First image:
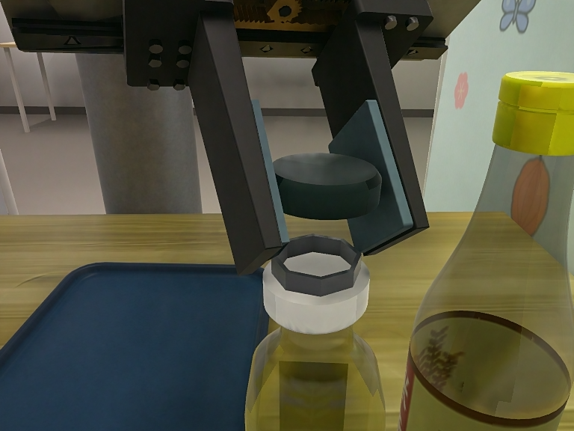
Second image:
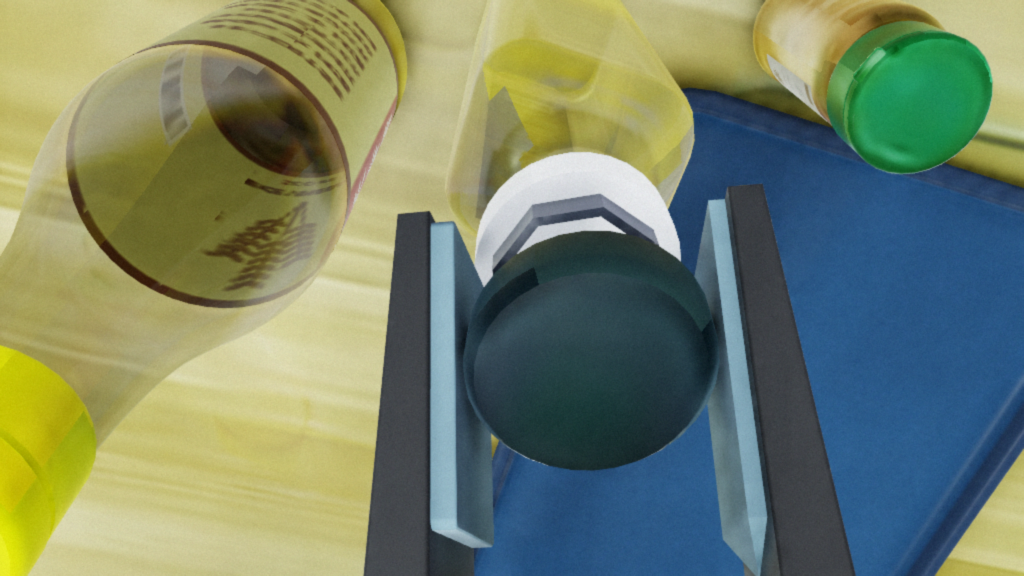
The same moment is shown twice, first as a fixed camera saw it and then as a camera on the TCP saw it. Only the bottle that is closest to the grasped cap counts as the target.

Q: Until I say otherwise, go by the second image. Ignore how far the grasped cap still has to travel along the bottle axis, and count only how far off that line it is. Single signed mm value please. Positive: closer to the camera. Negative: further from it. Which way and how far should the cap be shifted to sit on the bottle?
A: -1.9

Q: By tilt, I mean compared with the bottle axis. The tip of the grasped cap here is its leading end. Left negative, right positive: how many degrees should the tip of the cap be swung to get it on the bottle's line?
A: -3°

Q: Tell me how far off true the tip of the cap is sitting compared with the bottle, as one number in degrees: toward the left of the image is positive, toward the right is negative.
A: -3°
